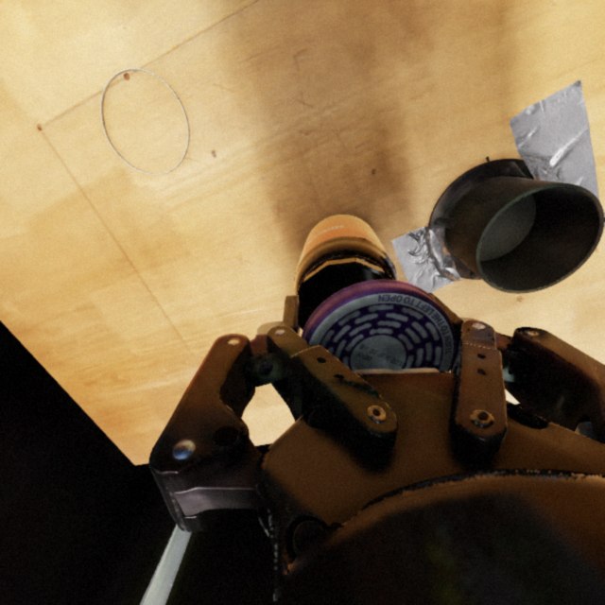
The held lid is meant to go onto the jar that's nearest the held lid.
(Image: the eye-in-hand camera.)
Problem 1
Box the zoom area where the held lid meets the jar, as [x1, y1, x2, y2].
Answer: [240, 230, 480, 470]
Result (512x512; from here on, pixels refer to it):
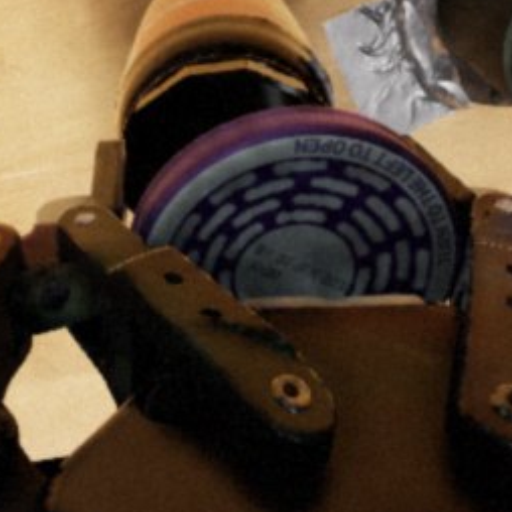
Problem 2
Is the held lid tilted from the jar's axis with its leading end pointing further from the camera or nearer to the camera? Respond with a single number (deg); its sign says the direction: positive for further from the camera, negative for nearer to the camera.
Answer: 1
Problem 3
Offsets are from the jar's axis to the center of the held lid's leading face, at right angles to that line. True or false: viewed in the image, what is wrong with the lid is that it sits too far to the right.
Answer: True
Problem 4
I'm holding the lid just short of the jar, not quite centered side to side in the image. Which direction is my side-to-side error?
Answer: Rightward.
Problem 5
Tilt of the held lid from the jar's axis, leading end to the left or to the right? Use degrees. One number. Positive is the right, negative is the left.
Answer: -7
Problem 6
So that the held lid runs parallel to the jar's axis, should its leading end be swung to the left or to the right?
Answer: Right
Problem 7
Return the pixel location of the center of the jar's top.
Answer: (227, 173)
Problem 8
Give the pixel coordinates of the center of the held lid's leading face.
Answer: (284, 254)
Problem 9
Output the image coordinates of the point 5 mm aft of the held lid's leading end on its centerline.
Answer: (290, 268)
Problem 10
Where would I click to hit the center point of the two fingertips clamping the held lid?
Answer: (242, 157)
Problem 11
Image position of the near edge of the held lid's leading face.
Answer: (265, 108)
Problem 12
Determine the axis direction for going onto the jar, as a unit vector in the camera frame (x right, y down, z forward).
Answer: [0.10, -0.45, 0.89]
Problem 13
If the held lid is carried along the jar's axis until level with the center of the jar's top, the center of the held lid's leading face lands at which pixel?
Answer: (266, 168)
